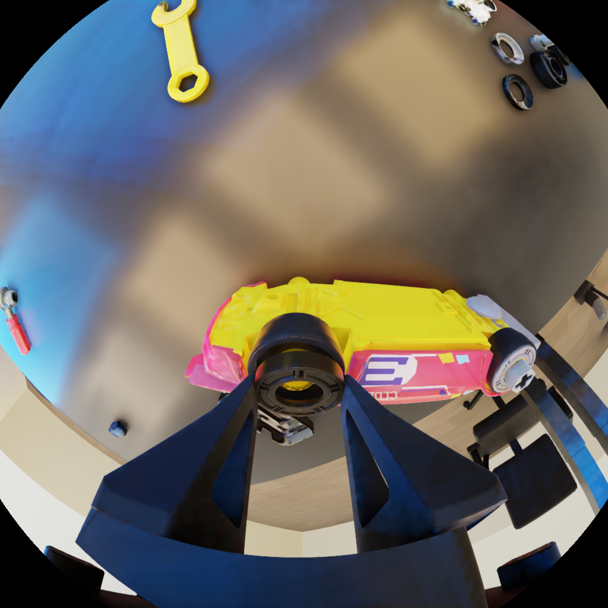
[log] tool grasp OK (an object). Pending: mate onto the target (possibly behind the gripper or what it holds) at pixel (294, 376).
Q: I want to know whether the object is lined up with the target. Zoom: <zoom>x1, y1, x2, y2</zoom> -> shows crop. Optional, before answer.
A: <zoom>240, 320, 370, 450</zoom>
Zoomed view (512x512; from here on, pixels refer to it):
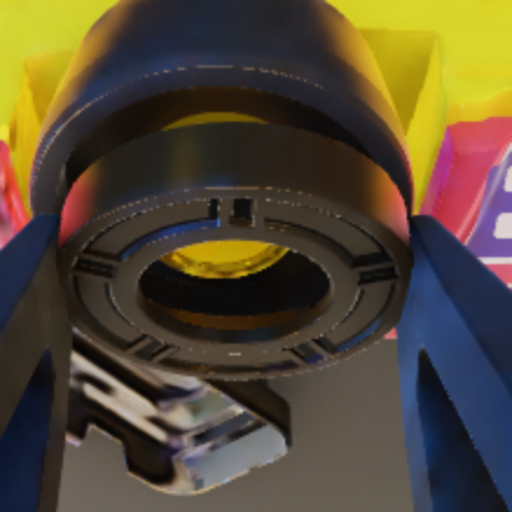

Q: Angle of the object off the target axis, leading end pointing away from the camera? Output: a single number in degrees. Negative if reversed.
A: -10

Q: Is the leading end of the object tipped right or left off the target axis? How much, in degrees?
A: left, 1°

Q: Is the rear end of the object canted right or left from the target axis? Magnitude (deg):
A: right, 1°

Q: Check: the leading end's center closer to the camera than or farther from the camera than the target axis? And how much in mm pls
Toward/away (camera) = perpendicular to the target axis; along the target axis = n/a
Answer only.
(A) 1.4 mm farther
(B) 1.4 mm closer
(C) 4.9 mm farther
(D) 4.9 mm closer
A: D

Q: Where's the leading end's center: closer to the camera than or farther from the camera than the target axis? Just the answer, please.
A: closer

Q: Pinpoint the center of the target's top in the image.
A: (216, 224)

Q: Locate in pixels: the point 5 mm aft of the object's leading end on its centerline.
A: (234, 271)

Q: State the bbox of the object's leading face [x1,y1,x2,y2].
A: [62, 120, 406, 320]

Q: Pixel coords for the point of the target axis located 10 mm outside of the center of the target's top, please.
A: (214, 284)

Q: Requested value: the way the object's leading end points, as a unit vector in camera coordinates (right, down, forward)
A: [-0.01, -0.60, 0.80]

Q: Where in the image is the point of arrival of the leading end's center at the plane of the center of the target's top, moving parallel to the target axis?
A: (235, 194)
